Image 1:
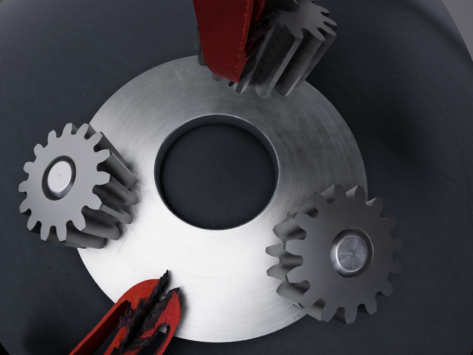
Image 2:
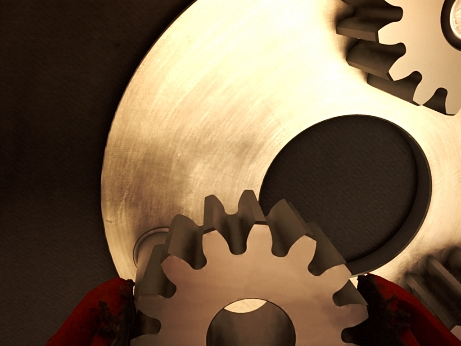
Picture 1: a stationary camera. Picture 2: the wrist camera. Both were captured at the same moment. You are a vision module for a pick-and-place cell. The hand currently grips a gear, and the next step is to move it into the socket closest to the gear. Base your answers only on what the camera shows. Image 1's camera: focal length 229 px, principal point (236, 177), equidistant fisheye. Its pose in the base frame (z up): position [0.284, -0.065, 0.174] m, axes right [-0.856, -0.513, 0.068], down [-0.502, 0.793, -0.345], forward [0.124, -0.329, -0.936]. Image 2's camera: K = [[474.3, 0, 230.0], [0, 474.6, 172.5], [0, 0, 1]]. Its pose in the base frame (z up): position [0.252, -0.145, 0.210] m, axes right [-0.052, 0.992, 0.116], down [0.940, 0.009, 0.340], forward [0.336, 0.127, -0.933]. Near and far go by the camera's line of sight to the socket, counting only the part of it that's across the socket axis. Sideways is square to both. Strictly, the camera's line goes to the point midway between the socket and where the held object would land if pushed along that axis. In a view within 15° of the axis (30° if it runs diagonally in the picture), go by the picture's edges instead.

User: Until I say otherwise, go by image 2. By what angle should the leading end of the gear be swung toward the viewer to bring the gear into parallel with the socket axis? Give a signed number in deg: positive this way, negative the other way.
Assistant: 10.6
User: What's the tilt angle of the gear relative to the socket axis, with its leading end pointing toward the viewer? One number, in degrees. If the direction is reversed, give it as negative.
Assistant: -10.6
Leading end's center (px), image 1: (251, 55)
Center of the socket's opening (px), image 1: (216, 165)
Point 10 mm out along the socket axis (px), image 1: (216, 154)
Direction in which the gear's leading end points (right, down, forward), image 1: [-0.25, 0.32, 0.91]
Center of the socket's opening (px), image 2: (346, 202)
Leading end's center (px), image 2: (241, 281)
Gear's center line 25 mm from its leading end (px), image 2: (250, 338)
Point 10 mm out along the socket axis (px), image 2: (359, 217)
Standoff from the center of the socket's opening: 28.9 mm
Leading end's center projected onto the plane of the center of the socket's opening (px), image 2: (227, 224)
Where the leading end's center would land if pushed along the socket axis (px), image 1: (244, 102)
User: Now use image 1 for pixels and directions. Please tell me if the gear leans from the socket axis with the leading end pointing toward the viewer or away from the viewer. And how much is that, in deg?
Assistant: Away, 0.2°
